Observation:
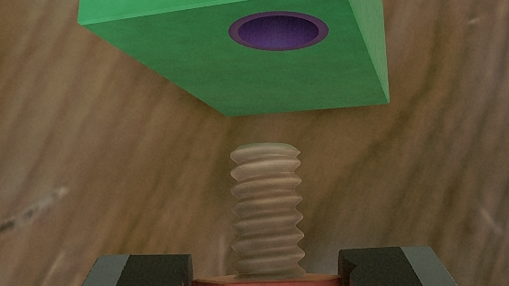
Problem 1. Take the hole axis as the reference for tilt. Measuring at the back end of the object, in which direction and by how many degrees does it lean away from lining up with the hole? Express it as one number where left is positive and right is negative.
-1.5°
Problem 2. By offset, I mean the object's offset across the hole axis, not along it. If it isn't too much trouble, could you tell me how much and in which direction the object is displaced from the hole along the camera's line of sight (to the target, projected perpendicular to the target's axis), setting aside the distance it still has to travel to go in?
3.2 mm away from the camera
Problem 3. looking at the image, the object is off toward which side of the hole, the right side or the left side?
the left side
